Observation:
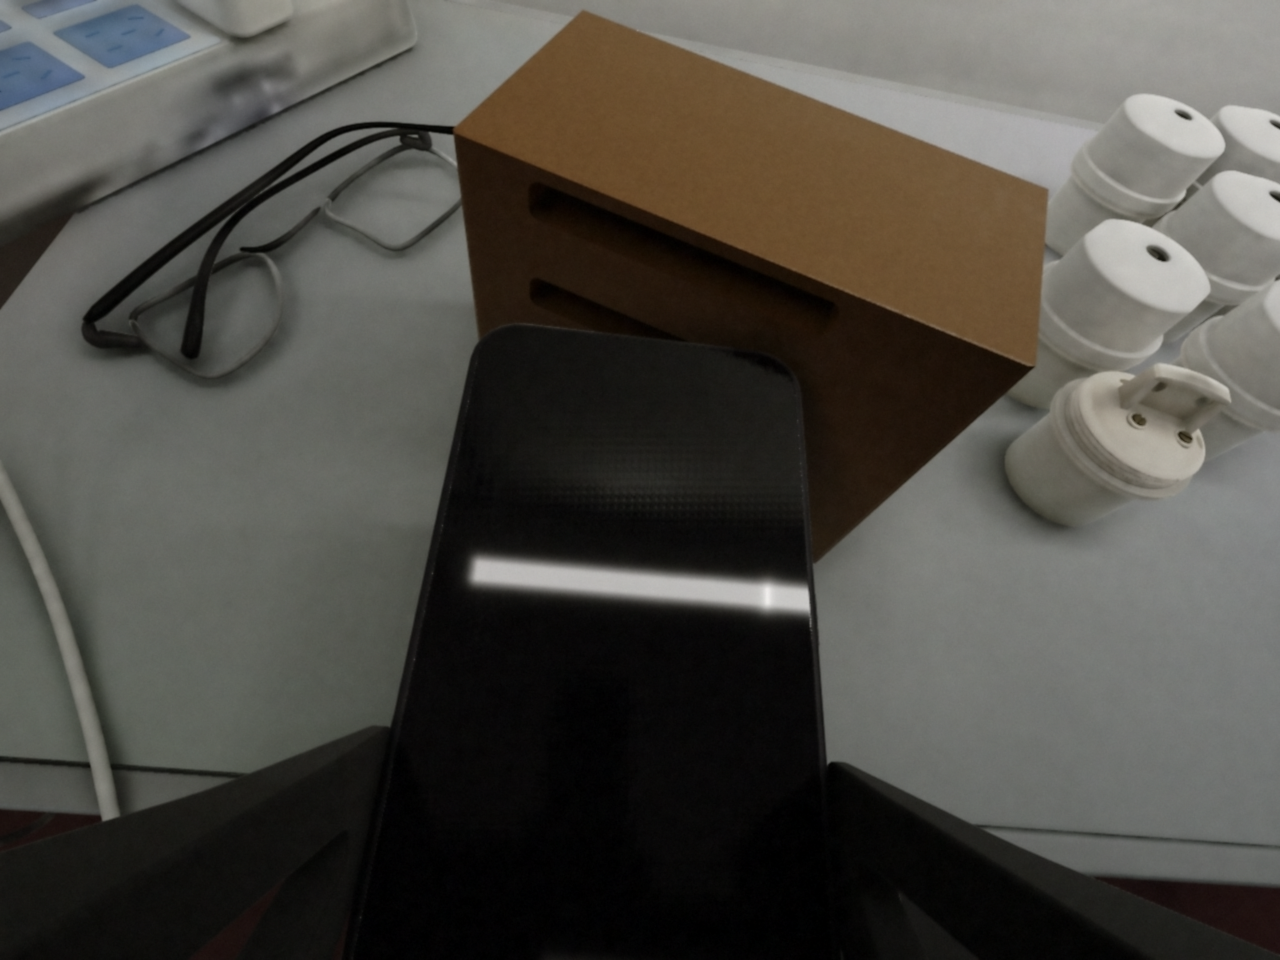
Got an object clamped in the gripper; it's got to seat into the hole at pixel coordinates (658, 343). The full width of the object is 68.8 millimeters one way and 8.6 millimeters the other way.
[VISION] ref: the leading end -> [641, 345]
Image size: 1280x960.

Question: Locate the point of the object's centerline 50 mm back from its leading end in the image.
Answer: [624, 571]

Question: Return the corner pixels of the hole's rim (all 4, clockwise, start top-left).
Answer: [529, 274], [798, 387], [784, 410], [529, 302]

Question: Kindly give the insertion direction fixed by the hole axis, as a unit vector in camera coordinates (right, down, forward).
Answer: [0.38, -0.78, 0.50]

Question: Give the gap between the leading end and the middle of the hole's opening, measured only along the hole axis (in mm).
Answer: 13.7 mm

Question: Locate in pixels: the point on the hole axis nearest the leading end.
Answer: [637, 382]

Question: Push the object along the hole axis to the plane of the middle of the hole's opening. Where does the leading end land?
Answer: [664, 304]

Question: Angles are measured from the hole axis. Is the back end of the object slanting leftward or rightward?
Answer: It slants rightward.

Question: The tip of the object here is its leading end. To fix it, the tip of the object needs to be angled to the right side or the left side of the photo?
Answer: It needs to be angled to the right side.

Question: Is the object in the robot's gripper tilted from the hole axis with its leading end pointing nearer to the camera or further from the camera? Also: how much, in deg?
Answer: Nearer, 1 degree

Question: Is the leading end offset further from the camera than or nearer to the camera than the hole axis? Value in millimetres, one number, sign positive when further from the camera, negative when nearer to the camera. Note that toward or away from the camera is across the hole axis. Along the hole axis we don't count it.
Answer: -12.1

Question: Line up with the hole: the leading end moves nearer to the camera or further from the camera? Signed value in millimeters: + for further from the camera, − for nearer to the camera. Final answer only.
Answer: 12.1

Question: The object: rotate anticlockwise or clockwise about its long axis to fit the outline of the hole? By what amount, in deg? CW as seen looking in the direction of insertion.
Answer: Clockwise, 1 degree

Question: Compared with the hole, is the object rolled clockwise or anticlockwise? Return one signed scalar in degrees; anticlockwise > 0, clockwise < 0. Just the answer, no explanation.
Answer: 1
